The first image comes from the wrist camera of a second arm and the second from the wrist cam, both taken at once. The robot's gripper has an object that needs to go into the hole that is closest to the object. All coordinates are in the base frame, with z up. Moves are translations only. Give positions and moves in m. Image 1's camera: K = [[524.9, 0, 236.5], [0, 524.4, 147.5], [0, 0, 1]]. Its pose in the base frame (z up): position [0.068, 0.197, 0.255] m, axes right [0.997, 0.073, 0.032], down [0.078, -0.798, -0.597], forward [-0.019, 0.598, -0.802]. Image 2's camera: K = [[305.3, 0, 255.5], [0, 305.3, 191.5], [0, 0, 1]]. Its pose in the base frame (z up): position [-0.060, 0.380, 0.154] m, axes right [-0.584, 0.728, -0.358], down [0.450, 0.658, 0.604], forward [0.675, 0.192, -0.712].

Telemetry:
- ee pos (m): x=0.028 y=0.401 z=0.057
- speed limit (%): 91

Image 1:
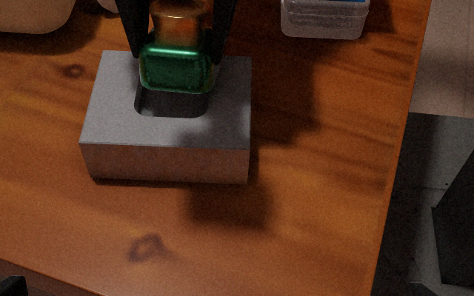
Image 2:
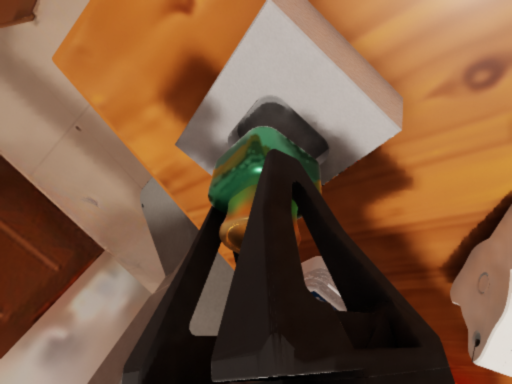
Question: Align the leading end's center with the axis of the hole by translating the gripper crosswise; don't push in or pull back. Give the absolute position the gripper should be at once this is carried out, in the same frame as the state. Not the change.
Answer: x=0.023 y=0.399 z=0.057
